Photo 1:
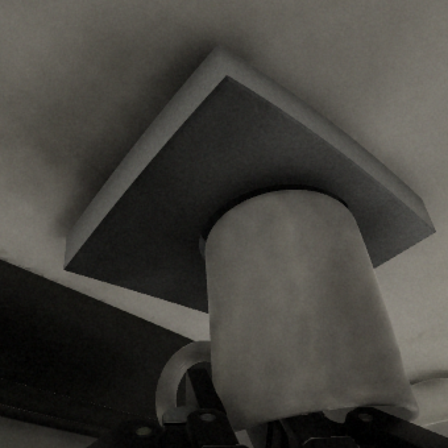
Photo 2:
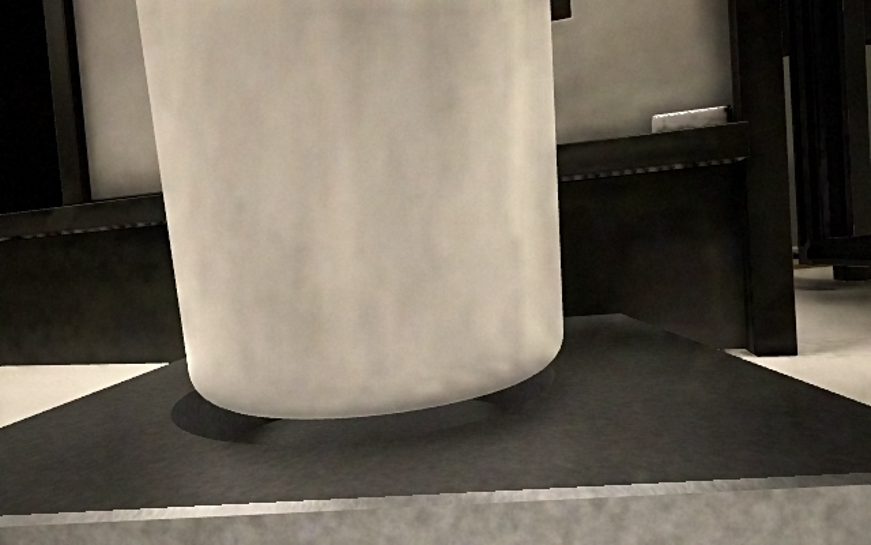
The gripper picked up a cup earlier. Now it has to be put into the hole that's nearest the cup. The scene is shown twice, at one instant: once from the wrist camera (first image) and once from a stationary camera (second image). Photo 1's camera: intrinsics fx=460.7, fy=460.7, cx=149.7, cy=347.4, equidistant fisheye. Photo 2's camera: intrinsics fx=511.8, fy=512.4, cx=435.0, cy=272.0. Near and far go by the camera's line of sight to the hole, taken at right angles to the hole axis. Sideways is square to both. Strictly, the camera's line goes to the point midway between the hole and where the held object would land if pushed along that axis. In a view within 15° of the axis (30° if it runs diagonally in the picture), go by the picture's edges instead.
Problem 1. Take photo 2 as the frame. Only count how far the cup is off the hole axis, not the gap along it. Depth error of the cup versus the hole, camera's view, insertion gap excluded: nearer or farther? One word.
nearer
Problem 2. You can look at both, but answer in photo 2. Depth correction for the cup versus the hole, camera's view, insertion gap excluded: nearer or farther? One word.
farther
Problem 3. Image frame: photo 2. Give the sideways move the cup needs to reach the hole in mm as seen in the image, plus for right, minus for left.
-3 mm
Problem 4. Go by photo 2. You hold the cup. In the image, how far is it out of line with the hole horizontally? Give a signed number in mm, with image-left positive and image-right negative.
-3 mm
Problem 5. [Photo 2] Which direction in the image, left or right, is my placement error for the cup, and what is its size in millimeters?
Right, 3 mm
